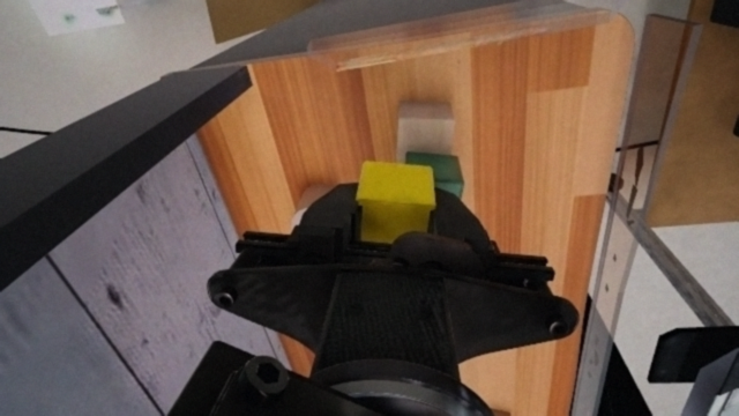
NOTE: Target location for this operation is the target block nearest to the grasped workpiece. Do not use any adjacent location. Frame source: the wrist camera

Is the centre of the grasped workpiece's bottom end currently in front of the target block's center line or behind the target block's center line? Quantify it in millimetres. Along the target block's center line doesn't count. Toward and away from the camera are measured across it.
In front, 16.9 mm
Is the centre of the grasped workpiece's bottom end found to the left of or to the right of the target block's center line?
Left
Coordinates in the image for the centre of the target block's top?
[430, 205]
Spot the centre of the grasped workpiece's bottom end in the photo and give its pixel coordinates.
[395, 191]
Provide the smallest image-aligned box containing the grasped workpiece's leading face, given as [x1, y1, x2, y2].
[361, 159, 432, 220]
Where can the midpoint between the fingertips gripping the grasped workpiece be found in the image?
[394, 208]
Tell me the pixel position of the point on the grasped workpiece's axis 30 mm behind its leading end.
[392, 232]
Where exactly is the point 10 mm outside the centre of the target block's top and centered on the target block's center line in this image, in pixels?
[431, 216]
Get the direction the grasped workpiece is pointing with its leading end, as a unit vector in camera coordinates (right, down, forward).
[0.08, -0.55, 0.83]
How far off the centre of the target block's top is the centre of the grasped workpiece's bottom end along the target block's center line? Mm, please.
15.3 mm
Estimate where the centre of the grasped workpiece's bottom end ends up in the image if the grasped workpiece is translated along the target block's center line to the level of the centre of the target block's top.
[396, 174]
